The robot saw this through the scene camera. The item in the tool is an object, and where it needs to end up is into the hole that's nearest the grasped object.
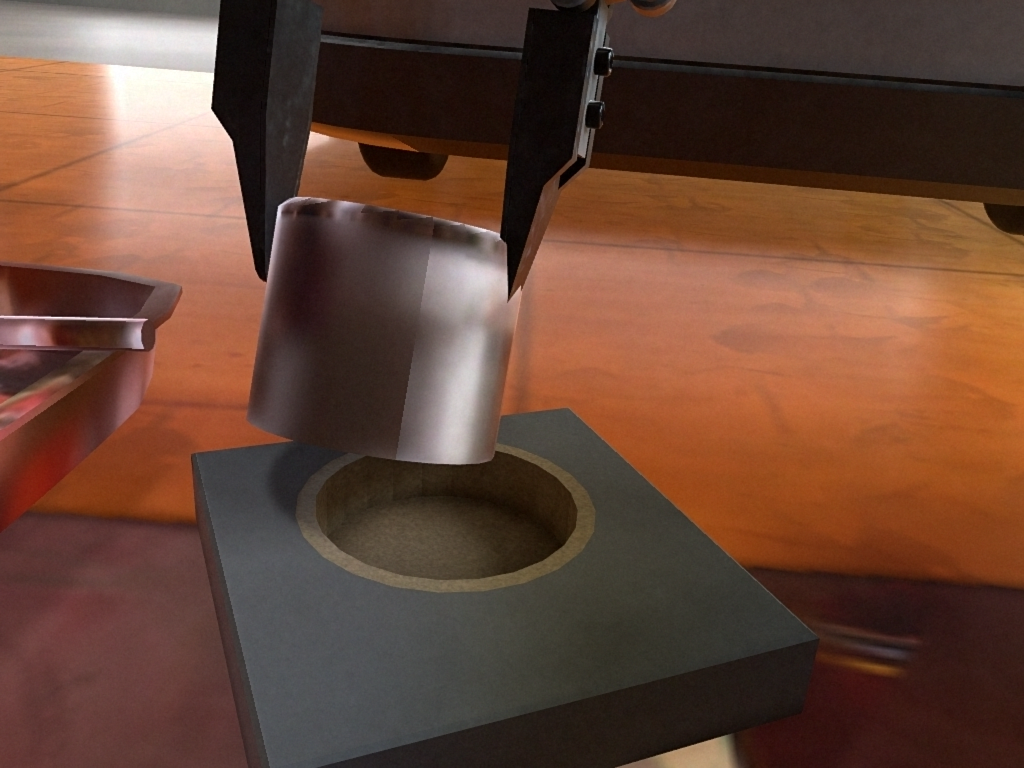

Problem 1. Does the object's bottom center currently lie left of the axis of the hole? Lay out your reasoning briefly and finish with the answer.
Bottom at (372, 435), hole at (447, 503)
Gap along the axis ≈ 9.3 mm
Pushed straight in, it lands at (372, 473)
Its miss has a component of 75.8 px left
Scale that way ≈ 4.72 px/mm
Offset = 75.8 / 4.72 = 16.1 mm
Final answer: Yes

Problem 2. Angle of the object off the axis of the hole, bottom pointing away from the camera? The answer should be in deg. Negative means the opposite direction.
-18

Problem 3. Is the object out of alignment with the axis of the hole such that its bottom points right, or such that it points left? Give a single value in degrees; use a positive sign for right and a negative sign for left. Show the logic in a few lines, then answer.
Bottom at (372, 435)
30 mm back along its center line: (395, 297)
If it were straight, that would be at (373, 302)
The difference has a component of 21.0 px right
At about 4.87 px/mm, that's 21.0 / 4.87 = 4.3 mm
Its upper end leans asin(4.3 / 30) = 8° that way, so its bottom points left
Final answer: -8

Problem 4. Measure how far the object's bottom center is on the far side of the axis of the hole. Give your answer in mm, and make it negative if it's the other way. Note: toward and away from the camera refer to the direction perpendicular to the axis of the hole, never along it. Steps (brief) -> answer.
Bottom at (372, 435), hole at (447, 503)
Gap along the axis ≈ 9.3 mm
Pushed straight in, it lands at (372, 473)
Its miss has a component of 28.7 px away from the camera
Scale that way ≈ 2.34 px/mm
Offset = 28.7 / 2.34 = 12.3 mm
Final answer: 12.3
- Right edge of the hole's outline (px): (576, 504)
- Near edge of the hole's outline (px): (451, 580)
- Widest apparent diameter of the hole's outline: 263 px
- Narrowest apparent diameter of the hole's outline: 136 px
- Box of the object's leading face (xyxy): [245, 411, 494, 464]
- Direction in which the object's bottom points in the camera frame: [-0.18, 0.98, 0.07]
